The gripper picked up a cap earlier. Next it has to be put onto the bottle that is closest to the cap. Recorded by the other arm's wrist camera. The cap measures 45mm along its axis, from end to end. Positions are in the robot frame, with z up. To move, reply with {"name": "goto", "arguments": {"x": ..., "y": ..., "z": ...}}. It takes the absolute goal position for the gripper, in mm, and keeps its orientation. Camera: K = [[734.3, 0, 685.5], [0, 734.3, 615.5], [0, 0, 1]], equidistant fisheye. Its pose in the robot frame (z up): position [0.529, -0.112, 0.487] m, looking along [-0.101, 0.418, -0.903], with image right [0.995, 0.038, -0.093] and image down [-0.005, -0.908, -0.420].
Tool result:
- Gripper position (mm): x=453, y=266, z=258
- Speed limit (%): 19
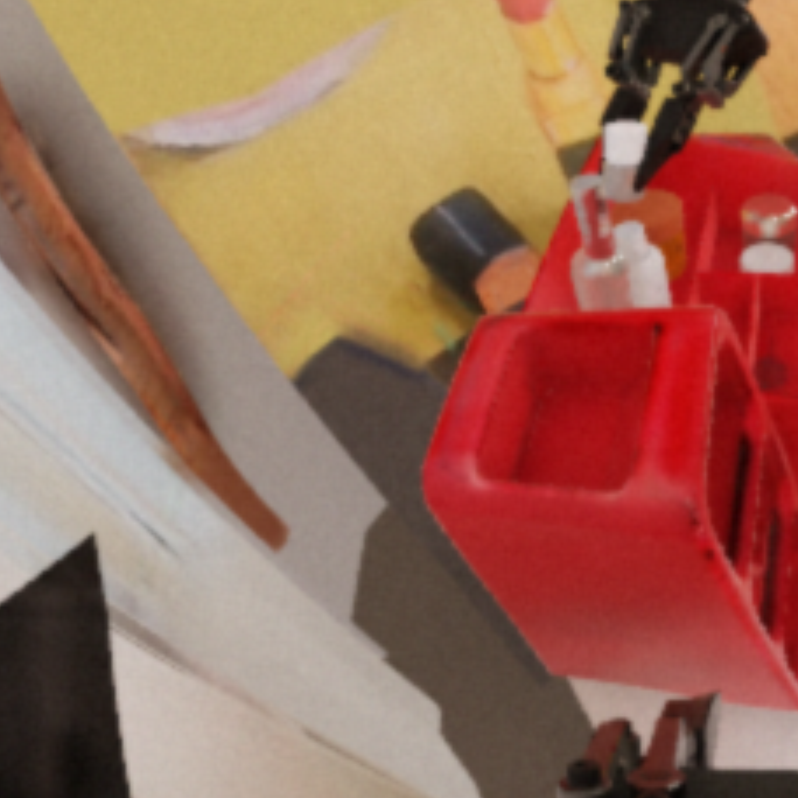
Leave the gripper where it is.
{"name": "goto", "arguments": {"x": 453, "y": 266, "z": 258}}
